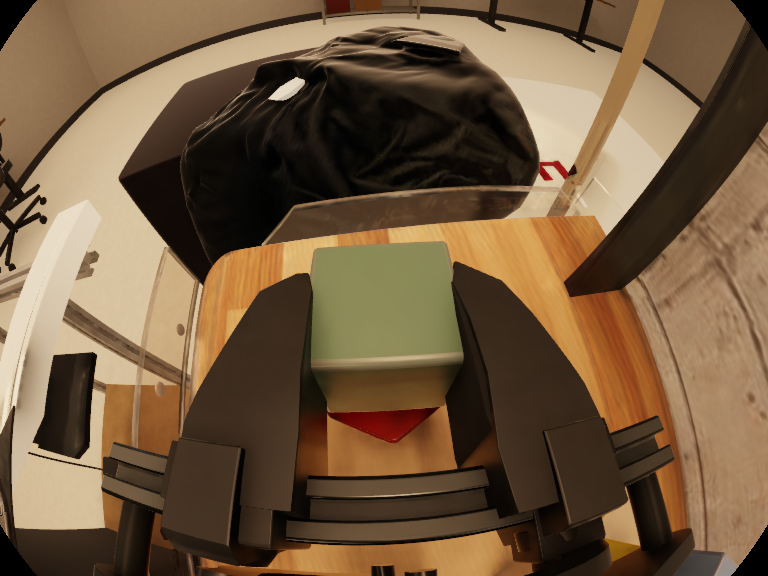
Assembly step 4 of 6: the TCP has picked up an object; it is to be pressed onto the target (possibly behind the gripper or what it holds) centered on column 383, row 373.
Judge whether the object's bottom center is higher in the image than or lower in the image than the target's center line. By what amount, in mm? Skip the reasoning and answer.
higher, 0.4 mm

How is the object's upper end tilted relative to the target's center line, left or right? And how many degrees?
left, 1°

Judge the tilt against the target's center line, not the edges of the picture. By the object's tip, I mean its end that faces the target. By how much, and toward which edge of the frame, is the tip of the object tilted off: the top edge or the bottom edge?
8° toward the bottom edge
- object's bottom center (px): [384, 359]
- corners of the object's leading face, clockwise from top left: [331, 316], [433, 310], [447, 407], [327, 413]
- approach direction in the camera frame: [0.02, 0.50, 0.86]
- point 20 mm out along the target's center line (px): [381, 353]
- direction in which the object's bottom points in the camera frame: [0.03, 0.62, 0.78]
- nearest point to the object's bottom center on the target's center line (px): [382, 360]
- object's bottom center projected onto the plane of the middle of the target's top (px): [385, 372]
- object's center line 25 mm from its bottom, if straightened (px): [382, 320]
